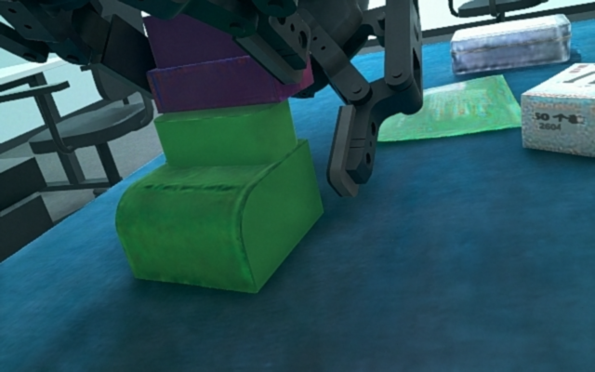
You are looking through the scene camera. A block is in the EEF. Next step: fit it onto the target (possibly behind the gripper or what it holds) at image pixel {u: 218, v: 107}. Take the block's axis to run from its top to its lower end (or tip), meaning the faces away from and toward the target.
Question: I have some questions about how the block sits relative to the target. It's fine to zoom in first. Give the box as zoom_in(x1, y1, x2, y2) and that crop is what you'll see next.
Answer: zoom_in(120, 0, 380, 260)
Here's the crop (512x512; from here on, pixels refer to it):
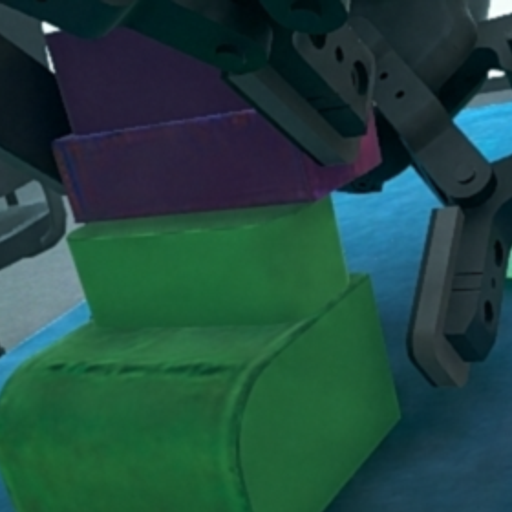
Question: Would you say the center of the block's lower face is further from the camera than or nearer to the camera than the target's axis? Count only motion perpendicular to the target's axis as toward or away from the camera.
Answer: Further
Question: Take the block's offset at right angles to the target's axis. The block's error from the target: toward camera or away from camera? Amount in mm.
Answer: Away from camera, 4.2 mm.
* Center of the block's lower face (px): (226,195)
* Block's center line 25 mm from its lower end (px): (197,82)
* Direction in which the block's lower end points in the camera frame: [0.21, 0.90, 0.38]
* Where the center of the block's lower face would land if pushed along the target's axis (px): (228,199)
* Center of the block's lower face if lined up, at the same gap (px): (193,207)
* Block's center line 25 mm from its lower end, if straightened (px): (197,82)
